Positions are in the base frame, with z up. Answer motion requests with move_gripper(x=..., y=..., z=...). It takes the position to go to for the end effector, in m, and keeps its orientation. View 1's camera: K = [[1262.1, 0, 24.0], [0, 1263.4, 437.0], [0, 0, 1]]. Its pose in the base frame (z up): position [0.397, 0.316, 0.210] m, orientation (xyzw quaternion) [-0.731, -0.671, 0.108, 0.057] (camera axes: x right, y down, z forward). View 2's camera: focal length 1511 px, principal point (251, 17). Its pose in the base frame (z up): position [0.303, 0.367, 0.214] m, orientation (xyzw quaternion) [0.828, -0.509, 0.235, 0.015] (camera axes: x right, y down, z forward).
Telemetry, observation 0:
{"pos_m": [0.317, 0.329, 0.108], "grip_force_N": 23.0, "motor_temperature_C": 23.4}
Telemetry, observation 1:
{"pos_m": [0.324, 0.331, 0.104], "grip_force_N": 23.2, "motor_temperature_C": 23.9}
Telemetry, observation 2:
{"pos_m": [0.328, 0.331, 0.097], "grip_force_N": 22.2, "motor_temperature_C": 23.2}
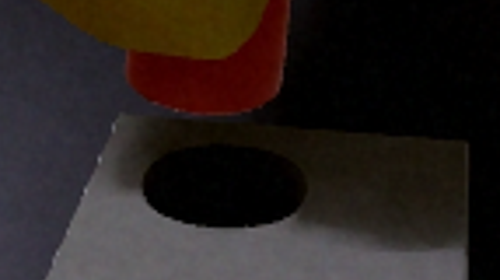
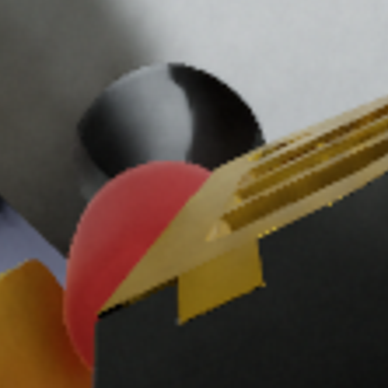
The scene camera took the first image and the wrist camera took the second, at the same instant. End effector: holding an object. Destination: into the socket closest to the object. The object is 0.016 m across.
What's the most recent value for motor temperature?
23.2 C
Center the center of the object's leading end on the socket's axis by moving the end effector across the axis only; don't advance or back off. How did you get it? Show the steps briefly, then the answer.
Now at [0.328, 0.331, 0.097]
Move by [0.003, 0.002, 0.002]
x: 0.328 + 0.003 = 0.331
y: 0.331 + 0.002 = 0.333
z: 0.097 + 0.002 = 0.099
Answer: move_gripper(x=0.331, y=0.333, z=0.099)
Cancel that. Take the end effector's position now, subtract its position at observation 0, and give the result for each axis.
[0.011, 0.002, -0.011]
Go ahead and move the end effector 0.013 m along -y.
move_gripper(x=0.328, y=0.318, z=0.097)
